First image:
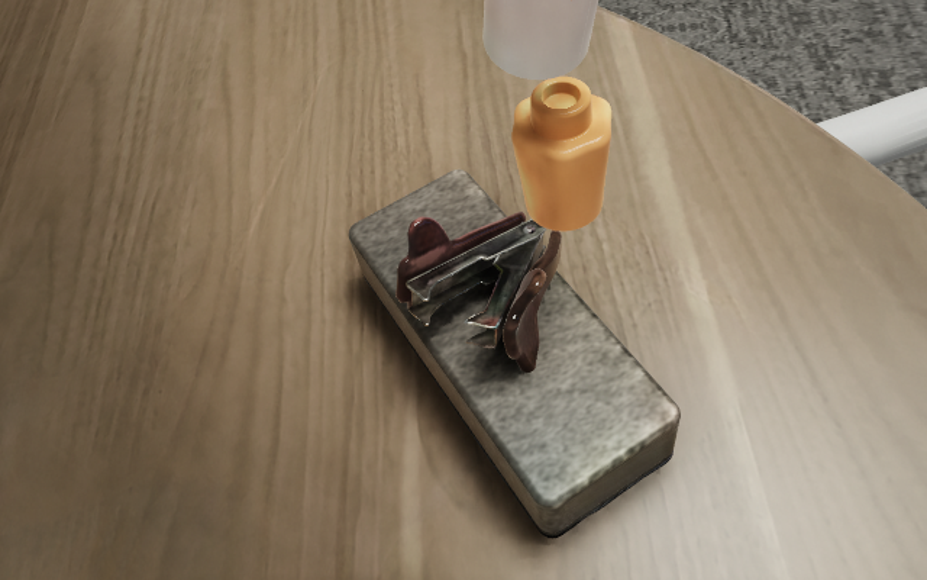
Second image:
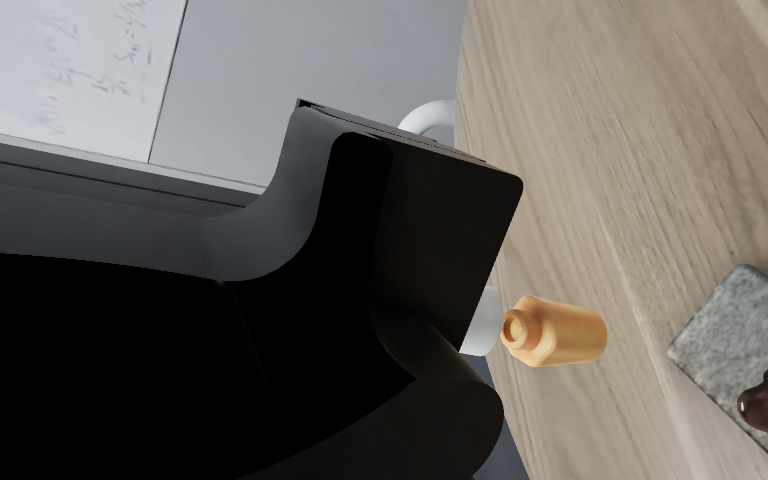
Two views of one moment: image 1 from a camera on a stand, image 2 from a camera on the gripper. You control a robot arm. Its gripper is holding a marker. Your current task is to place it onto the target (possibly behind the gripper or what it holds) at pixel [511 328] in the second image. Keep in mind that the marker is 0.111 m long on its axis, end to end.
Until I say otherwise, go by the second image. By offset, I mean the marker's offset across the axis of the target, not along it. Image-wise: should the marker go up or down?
Down

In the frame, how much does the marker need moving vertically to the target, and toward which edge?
1.4 mm, toward the bottom edge

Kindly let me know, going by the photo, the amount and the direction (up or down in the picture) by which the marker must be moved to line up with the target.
Down, 1.4 mm

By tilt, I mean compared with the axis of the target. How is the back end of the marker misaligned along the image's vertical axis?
Tilted up

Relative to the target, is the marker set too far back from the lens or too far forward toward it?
Too far forward toward the lens, 3.5 mm.

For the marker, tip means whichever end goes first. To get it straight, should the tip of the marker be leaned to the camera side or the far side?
Lean it 10° to the far side.

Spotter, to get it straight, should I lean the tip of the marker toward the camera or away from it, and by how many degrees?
Away from the camera, 10°

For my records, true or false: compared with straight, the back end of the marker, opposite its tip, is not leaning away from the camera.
False
